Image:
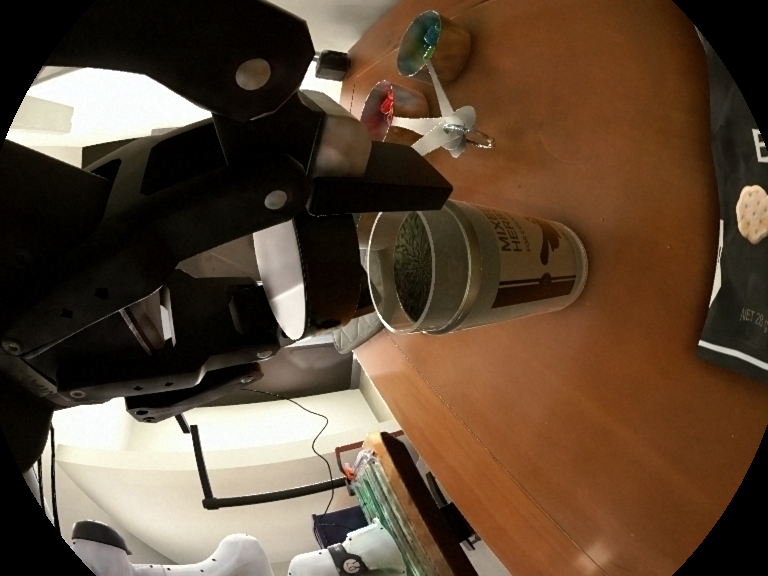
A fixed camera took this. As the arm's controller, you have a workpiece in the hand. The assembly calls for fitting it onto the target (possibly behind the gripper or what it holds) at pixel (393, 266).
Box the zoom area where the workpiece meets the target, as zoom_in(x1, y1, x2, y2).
zoom_in(200, 130, 480, 410)
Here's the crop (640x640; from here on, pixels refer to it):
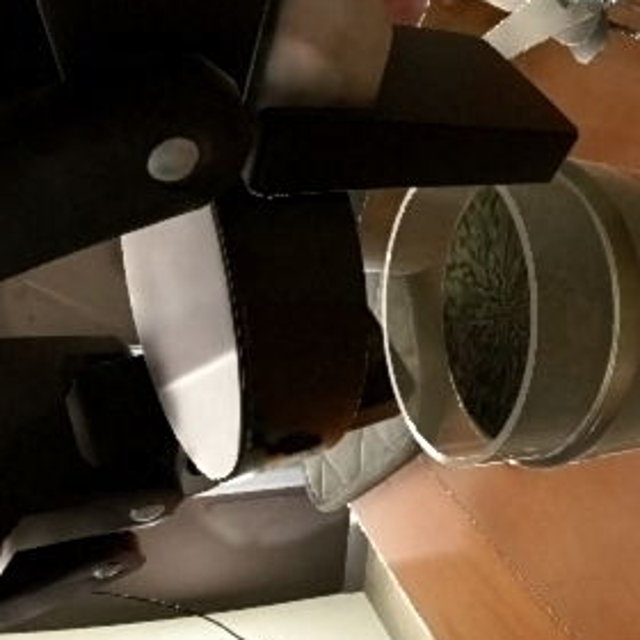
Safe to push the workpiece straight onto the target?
Not yet. Swing the workpiece's rear end 10.0° up in the image and 10.6° farther from the camera, pivoting on its leading end. Shift the workpiece 5 mm down in the image and 2 mm closer to the camera. Then slide it straight on.
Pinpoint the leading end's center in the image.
[265, 270]
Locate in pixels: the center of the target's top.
[443, 311]
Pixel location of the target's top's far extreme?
[381, 308]
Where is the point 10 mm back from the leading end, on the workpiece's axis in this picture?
[185, 286]
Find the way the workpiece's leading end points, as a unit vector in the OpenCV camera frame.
[0.79, -0.24, 0.57]
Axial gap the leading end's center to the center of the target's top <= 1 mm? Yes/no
No
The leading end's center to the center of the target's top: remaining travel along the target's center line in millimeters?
23 mm
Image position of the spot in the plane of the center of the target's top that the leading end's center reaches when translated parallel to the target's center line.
[434, 271]
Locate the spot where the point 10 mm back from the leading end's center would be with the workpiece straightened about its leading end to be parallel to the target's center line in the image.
[181, 271]
